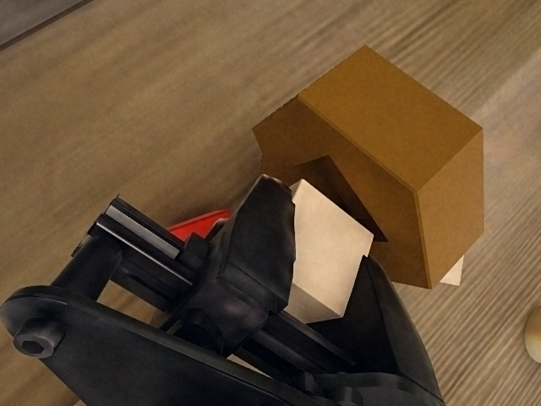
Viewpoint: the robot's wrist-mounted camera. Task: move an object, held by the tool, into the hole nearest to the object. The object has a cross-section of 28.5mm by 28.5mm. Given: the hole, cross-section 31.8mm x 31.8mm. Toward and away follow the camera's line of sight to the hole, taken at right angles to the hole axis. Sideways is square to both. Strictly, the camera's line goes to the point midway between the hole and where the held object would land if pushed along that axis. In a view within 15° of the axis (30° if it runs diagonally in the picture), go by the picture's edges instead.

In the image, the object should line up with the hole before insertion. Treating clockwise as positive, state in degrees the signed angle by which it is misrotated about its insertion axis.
-3°

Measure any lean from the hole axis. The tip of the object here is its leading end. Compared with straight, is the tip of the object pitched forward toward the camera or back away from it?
The tip is pitched back away from the camera.

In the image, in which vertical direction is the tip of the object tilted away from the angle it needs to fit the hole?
Up

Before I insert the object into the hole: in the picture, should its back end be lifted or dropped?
Lifted
